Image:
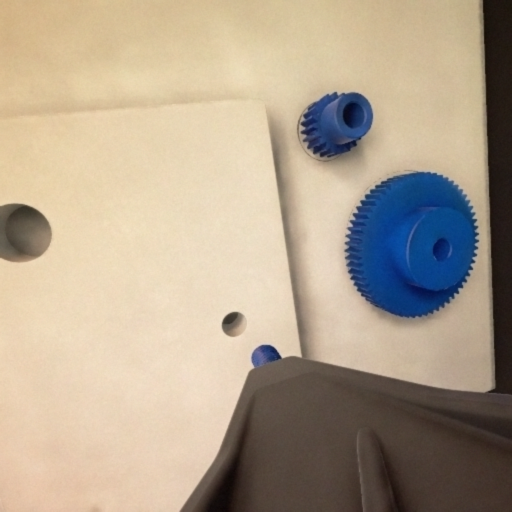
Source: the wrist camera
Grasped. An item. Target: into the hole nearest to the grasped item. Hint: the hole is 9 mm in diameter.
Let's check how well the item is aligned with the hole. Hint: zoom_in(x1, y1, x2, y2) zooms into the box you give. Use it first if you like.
zoom_in(200, 290, 310, 400)
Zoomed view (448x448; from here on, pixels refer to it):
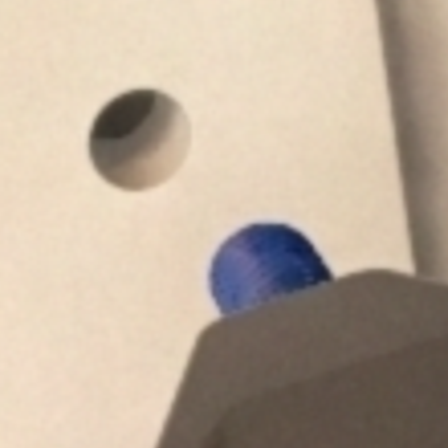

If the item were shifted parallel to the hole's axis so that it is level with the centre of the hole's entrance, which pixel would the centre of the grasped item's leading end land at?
(186, 165)

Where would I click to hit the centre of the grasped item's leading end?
(262, 270)

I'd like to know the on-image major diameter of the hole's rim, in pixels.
105 px

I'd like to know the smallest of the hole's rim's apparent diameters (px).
95 px

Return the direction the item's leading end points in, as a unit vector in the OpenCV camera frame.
[-0.24, -0.15, 0.96]

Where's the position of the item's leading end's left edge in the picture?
(207, 276)

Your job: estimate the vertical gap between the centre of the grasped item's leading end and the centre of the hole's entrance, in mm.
22.0 mm

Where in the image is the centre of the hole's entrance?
(141, 140)

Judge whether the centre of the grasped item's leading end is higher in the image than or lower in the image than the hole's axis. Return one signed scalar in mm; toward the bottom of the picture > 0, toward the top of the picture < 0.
2.7

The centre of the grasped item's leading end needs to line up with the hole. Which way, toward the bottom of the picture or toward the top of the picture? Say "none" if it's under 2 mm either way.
up

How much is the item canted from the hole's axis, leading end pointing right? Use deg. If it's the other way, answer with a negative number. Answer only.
3

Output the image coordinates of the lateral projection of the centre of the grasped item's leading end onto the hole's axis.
(209, 242)

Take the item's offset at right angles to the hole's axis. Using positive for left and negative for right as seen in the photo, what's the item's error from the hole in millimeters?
-4.0 mm

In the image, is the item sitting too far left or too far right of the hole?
Right
